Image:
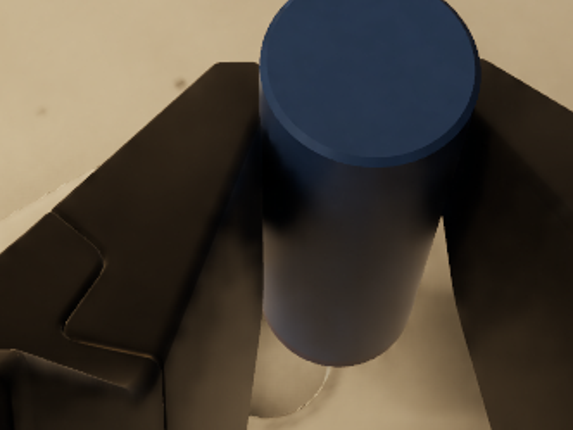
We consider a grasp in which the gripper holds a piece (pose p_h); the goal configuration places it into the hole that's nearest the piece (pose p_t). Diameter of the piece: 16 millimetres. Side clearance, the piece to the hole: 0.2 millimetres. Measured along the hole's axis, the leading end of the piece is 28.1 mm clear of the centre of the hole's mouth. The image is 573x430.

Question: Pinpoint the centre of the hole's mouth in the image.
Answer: [265, 344]

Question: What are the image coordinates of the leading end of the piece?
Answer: [336, 290]

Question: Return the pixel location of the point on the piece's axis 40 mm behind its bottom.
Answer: [362, 117]

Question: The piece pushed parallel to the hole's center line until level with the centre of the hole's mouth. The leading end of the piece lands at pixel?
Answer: [321, 331]

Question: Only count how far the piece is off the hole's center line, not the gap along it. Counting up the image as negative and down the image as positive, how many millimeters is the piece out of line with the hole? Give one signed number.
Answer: -1.6 mm

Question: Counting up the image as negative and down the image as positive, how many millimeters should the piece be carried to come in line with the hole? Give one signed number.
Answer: +1.6 mm

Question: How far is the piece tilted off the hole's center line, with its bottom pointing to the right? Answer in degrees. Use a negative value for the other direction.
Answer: +0.6

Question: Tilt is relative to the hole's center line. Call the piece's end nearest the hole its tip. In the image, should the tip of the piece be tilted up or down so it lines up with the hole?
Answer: up

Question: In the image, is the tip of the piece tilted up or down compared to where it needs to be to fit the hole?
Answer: down

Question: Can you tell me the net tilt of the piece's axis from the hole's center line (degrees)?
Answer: 8.8°
